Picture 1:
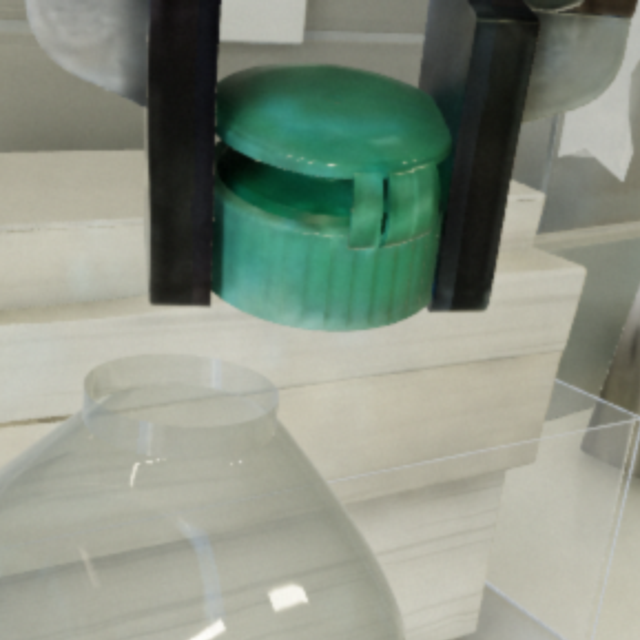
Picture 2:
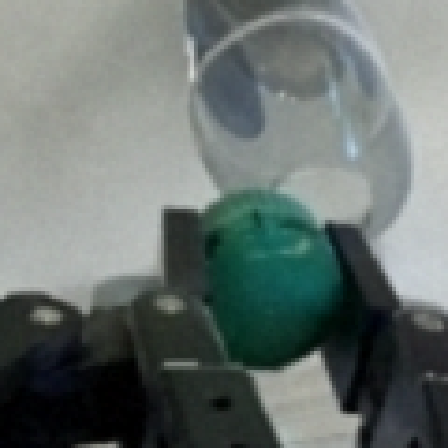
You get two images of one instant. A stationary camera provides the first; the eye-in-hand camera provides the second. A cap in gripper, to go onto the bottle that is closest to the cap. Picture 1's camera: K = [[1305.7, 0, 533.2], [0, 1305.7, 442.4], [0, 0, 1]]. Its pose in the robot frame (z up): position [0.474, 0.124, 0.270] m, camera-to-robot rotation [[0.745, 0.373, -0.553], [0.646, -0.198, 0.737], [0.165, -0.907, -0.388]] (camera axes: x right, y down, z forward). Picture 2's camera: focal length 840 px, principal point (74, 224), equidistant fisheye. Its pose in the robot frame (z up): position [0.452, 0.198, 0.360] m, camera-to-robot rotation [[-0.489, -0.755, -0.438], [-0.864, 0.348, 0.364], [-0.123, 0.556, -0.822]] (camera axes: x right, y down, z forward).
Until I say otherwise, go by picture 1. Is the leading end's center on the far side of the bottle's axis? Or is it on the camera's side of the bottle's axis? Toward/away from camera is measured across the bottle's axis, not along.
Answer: Far side
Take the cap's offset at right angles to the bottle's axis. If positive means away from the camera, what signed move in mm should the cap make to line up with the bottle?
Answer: -4.4 mm
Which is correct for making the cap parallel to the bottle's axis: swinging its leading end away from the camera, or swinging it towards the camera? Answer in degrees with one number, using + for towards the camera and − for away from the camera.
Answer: 13
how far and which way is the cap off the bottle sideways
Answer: 15.0 mm right
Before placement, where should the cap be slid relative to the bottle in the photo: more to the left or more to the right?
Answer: It should be slid more to the left.
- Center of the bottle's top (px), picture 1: (181, 419)
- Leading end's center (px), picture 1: (319, 267)
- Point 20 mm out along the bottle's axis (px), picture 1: (191, 265)
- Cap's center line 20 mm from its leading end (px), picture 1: (332, 115)
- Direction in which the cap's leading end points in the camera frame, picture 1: [-0.17, 0.79, 0.58]
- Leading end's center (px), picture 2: (253, 257)
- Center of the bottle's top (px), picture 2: (318, 202)
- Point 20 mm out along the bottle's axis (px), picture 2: (329, 255)
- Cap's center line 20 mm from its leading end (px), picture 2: (268, 302)
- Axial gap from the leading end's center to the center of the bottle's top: 20.2 mm
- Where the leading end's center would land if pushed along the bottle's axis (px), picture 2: (248, 203)
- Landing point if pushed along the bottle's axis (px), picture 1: (303, 416)
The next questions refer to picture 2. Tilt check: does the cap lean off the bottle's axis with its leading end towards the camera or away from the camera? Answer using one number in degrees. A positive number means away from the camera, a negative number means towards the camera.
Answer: 11
